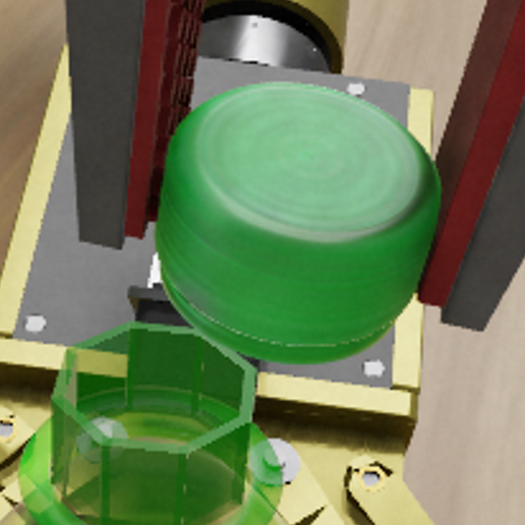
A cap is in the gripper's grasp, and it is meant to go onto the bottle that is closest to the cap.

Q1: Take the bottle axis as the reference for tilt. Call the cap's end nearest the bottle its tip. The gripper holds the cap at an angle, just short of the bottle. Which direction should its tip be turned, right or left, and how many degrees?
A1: Right, 4 degrees
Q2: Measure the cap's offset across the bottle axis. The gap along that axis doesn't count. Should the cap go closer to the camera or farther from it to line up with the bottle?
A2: Closer
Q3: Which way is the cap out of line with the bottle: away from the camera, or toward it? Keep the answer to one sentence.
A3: It is out of line away from the camera.
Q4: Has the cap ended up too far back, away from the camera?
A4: Yes
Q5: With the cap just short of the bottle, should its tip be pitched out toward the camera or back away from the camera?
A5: Out toward the camera
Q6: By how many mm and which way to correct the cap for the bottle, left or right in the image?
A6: 13.2 mm left
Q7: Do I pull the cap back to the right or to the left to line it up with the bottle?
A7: left
